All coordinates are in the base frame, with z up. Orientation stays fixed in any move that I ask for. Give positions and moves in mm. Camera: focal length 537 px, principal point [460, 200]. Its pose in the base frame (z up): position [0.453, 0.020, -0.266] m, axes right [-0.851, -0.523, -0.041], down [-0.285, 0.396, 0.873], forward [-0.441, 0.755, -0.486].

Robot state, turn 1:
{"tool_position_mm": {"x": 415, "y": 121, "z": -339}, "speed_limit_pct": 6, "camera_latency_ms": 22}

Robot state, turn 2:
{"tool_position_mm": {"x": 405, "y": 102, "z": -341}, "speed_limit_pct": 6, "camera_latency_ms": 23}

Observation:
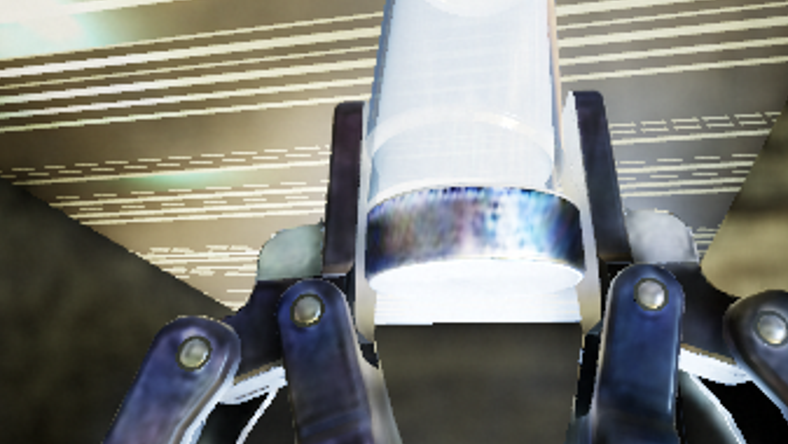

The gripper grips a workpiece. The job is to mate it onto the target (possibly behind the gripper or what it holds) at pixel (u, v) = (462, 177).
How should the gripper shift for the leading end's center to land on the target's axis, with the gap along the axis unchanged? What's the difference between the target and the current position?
{"x": 4, "y": -1, "z": 0}
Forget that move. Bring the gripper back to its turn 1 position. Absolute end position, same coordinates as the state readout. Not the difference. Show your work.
Now at {"x": 405, "y": 102, "z": -341}
Move by {"x": 10, "y": 19, "z": 2}
x: 405 + 10 = 415
y: 102 + 19 = 121
z: -341 + 2 = -339
Answer: {"x": 415, "y": 121, "z": -339}
